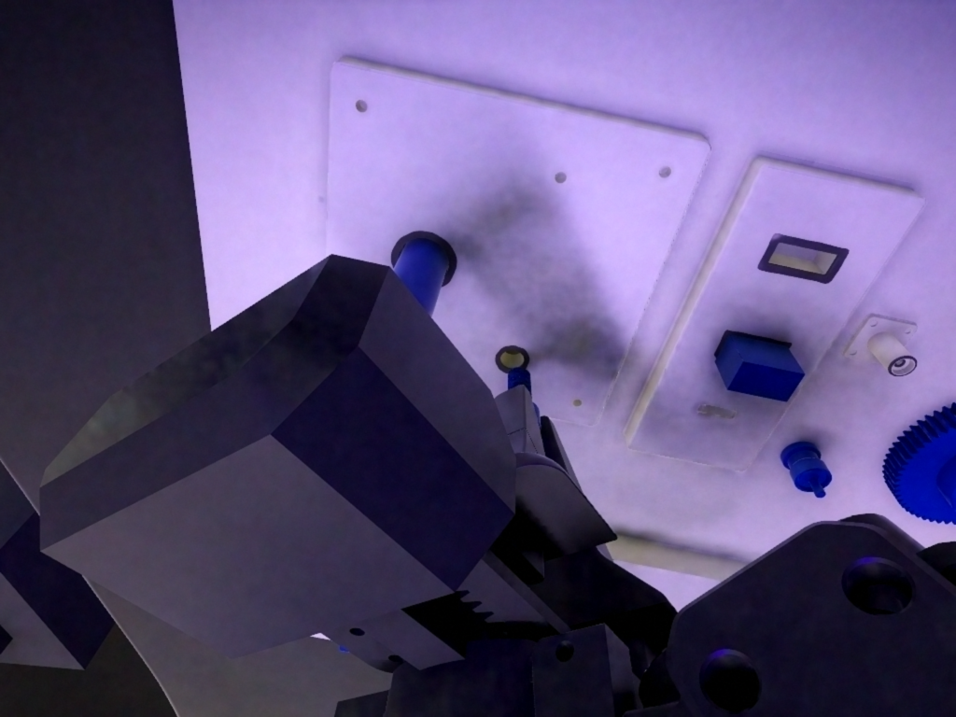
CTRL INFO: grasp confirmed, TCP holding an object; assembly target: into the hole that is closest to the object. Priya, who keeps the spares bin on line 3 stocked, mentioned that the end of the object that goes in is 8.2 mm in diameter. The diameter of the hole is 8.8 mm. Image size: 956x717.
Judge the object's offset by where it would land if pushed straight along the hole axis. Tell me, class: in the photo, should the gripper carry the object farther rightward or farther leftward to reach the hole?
It should carry it farther leftward.
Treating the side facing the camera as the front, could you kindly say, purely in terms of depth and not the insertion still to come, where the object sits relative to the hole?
Behind it
